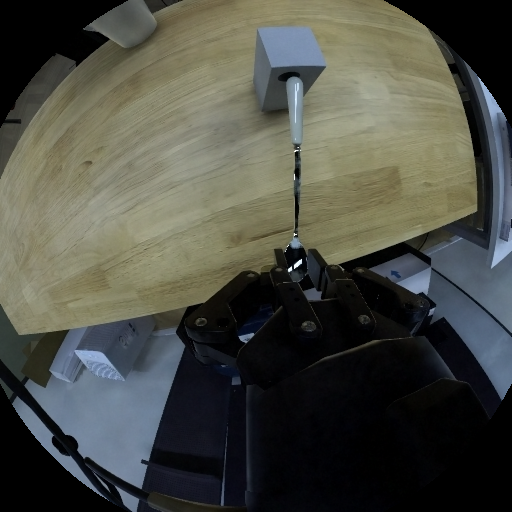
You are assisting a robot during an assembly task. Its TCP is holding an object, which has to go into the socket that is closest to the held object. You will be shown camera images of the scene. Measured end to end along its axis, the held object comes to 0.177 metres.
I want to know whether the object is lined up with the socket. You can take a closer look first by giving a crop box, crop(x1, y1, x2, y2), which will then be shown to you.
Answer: crop(250, 40, 350, 140)
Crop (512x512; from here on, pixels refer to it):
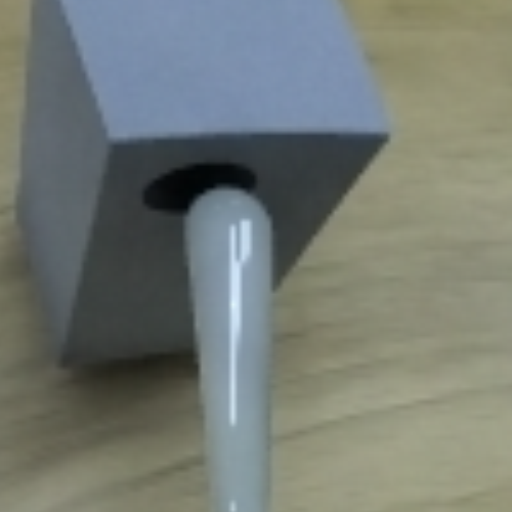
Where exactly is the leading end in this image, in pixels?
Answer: (226, 190)
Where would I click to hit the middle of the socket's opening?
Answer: (199, 188)
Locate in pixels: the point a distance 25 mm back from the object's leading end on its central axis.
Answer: (234, 321)
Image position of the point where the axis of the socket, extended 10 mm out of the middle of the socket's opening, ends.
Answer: (215, 237)
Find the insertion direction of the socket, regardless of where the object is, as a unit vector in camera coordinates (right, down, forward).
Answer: [-0.22, -0.91, -0.36]
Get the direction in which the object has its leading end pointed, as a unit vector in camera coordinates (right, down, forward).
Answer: [-0.02, -0.92, -0.40]
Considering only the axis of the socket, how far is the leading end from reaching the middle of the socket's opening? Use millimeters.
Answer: 2.5 mm
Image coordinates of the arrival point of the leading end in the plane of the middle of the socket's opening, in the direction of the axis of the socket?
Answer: (222, 178)
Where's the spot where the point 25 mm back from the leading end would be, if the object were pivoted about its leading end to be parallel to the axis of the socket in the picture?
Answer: (266, 319)
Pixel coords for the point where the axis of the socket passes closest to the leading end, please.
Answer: (203, 200)
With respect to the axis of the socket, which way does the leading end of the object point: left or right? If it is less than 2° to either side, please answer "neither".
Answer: right
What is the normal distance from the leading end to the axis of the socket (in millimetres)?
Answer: 4.5
